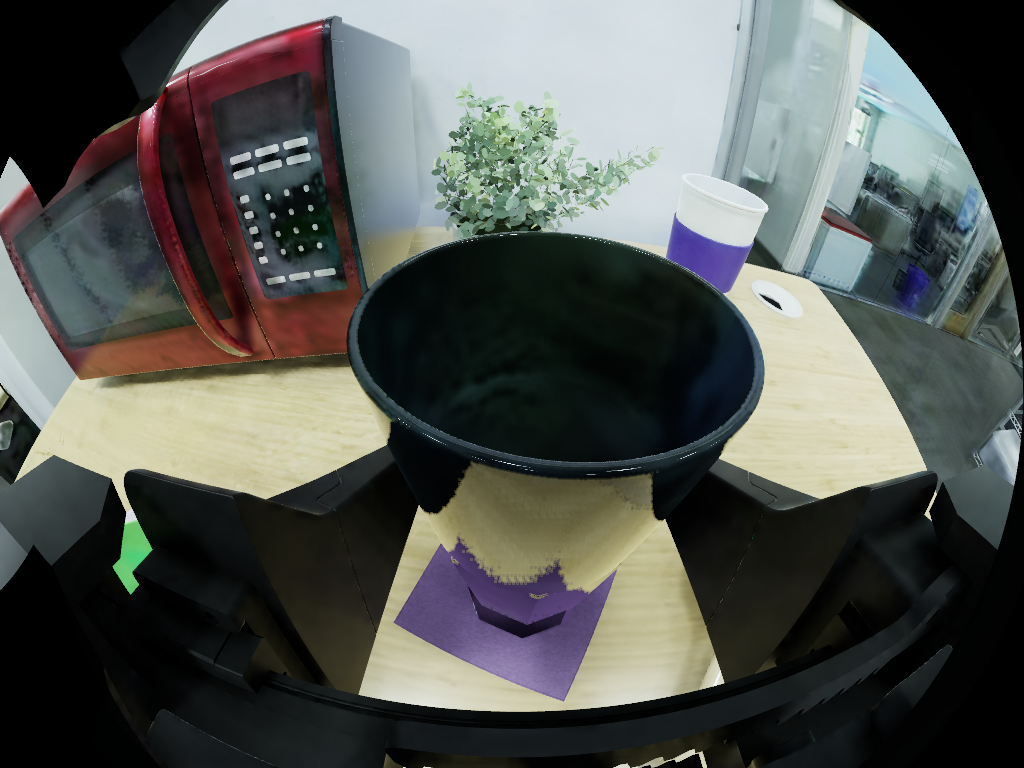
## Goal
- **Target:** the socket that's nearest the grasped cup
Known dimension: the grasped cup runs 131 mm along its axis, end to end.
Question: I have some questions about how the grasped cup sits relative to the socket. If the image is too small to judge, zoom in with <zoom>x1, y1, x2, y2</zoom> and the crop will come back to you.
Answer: <zoom>290, 238, 820, 768</zoom>
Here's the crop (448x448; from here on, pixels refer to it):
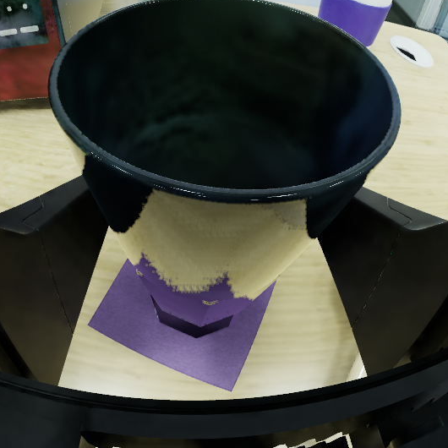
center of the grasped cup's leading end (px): (201, 279)
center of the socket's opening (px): (198, 289)
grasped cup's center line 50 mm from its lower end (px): (207, 235)
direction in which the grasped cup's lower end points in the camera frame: [-0.02, 0.74, 0.67]
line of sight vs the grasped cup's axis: 21°
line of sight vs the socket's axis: 13°
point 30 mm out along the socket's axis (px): (201, 277)
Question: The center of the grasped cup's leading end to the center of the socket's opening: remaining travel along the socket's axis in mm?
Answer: Unclear when looking along the axis: roughly 14 to 35 mm. A look from the side would settle it.
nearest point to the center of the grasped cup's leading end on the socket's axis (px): (200, 279)
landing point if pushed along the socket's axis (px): (198, 289)
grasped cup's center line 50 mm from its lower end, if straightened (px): (209, 247)
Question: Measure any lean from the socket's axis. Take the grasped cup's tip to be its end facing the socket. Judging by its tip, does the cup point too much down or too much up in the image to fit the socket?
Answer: down
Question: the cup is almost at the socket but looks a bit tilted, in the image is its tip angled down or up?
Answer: its tip is angled down.
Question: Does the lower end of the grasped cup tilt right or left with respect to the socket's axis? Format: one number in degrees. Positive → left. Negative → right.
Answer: -1
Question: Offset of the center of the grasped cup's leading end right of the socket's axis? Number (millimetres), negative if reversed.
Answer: 0.2
